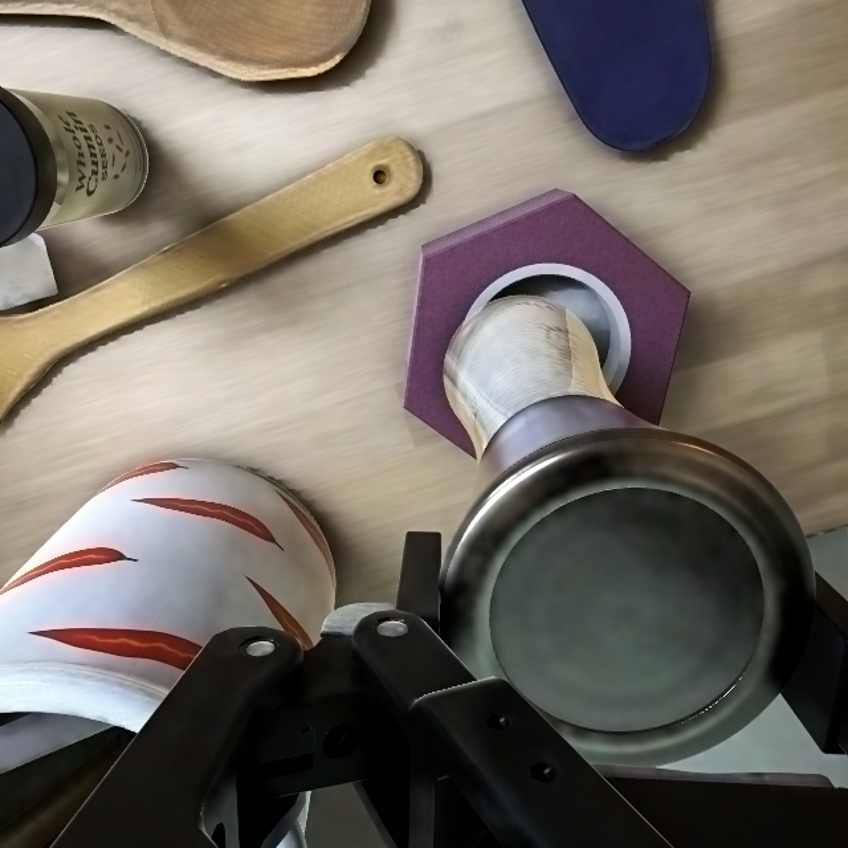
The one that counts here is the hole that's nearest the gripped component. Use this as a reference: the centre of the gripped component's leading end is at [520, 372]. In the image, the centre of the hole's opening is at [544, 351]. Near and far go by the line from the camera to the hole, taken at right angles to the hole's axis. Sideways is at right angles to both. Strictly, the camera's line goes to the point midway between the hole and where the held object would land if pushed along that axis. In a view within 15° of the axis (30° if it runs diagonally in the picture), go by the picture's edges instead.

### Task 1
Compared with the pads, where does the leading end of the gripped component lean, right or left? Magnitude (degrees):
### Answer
0°

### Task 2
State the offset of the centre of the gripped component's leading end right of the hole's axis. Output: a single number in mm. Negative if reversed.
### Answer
-12.5

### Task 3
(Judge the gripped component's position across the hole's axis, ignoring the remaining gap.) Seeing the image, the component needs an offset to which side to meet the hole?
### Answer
The right

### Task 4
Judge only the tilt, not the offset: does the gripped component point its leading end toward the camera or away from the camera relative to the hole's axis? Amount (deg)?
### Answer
away, 4°

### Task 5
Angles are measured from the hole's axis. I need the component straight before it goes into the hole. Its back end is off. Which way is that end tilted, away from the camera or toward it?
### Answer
Toward the camera.

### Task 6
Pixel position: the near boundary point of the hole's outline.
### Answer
[506, 286]

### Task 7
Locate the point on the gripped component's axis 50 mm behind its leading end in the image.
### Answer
[534, 405]

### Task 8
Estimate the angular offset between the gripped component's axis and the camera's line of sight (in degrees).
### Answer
14°

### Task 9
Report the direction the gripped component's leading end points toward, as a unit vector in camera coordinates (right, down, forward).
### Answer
[0.02, -0.28, 0.96]

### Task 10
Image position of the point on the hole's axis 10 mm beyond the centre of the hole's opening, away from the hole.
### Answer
[548, 357]

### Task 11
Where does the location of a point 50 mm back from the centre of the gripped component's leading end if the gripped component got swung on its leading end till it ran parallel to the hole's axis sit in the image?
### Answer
[541, 412]

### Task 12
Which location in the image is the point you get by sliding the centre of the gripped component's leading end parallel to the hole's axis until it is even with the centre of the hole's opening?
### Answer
[517, 365]
